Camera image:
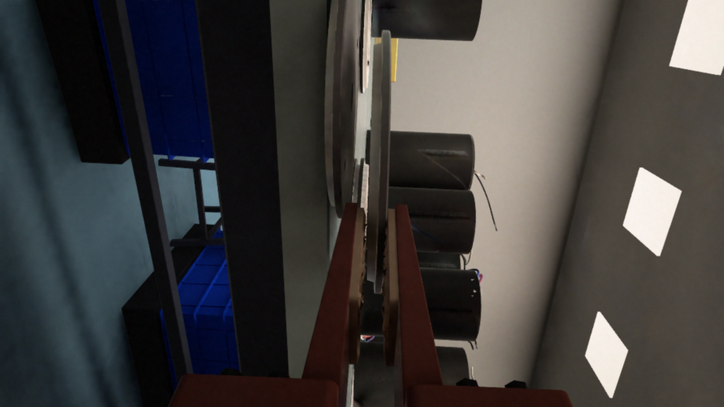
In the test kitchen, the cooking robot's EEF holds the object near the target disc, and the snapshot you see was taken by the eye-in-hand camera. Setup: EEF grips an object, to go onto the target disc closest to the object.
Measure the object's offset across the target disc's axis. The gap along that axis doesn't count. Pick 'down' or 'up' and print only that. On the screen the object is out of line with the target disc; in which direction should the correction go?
up
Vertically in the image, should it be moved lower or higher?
Higher
